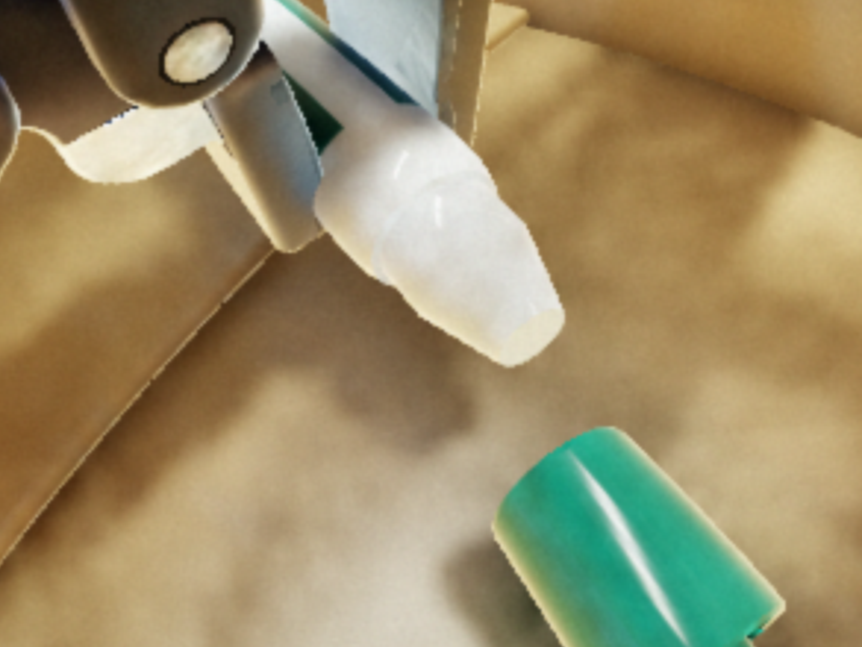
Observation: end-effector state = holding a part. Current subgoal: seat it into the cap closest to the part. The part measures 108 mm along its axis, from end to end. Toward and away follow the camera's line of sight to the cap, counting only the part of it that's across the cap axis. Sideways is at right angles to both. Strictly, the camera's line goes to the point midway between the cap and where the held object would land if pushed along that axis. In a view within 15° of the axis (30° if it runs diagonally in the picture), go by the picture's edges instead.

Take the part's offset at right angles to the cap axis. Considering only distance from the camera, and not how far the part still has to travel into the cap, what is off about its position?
It is too close to the camera

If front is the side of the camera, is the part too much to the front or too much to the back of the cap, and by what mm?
Too much to the front, 4.5 mm.

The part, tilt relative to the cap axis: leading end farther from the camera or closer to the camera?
Farther

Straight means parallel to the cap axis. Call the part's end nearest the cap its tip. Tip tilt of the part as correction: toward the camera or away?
As correction, the tip should be tilted 6° toward the camera.

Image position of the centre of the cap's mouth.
[558, 483]

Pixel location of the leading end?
[532, 338]

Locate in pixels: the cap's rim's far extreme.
[575, 499]

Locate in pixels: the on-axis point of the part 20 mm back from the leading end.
[418, 211]

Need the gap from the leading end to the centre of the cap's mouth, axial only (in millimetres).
11.5

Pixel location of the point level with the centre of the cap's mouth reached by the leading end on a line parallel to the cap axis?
[607, 420]

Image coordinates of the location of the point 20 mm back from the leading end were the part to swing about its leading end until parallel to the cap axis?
[421, 224]
